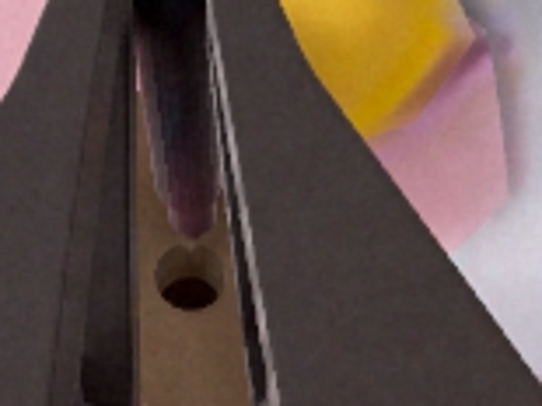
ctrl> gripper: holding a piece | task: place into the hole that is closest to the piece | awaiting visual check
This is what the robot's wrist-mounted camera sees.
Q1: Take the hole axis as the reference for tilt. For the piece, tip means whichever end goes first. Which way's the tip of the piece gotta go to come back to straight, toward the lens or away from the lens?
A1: Away
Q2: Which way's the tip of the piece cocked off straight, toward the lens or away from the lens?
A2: Toward
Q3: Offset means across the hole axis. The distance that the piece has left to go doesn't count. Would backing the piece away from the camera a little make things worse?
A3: Yes
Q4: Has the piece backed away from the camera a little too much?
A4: Yes
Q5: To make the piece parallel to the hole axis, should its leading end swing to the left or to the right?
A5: left
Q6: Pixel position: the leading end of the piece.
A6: (194, 236)
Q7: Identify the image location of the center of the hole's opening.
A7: (190, 276)
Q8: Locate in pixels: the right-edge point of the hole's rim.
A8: (226, 277)
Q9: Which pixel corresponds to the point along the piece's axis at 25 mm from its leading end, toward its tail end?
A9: (186, 160)
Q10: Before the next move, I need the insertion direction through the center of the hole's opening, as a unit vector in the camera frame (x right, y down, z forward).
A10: [-0.06, 0.53, 0.84]
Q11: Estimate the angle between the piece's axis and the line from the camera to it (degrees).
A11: 32
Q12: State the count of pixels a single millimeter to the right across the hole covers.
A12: 5.3
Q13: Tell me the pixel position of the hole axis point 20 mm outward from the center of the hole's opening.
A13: (190, 244)
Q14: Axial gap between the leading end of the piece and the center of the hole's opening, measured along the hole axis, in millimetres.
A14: Unclear from this far: roughly 0 to 6 mm. A closer look would settle it.
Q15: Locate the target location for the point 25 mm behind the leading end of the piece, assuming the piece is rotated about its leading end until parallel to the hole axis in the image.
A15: (196, 189)
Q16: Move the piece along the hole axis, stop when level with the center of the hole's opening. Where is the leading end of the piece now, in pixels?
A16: (194, 237)
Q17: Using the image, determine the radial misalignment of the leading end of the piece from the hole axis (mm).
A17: 8.0
